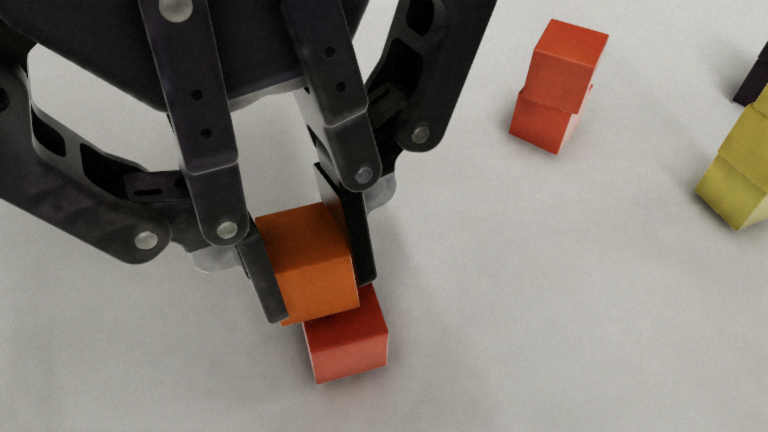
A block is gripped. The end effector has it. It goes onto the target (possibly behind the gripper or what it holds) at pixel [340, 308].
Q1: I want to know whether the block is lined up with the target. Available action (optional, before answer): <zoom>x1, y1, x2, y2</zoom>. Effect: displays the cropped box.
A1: <zoom>210, 140, 430, 360</zoom>
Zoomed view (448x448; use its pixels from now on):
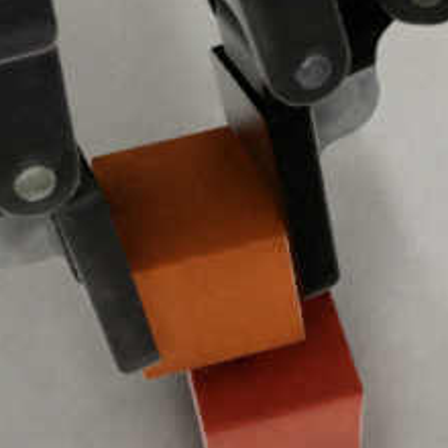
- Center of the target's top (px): [266, 343]
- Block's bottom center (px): [212, 299]
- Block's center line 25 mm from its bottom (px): [184, 197]
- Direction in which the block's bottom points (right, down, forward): [0.08, 0.69, 0.72]
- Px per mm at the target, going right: 6.2
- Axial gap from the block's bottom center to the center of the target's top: 3.2 mm
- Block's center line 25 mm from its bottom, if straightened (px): [199, 209]

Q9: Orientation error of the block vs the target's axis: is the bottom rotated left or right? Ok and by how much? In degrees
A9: Right, 5 degrees

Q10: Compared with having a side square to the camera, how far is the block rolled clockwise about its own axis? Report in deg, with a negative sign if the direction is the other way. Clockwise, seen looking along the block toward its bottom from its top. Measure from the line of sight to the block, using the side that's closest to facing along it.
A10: 2

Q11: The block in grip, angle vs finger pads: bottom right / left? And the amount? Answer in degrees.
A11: 0 degrees

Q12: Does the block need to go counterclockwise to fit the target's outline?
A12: Yes

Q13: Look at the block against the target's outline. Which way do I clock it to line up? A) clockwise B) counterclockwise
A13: B

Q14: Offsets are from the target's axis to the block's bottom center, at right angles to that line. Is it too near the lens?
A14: No

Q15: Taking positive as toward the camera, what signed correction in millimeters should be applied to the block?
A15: +7.5 mm

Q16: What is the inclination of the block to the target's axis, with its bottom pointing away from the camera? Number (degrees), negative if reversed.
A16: -6

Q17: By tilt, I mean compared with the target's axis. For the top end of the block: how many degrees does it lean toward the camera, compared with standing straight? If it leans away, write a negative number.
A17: -6°

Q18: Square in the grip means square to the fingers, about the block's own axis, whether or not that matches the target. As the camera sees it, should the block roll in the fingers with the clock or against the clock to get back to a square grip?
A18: against the clock
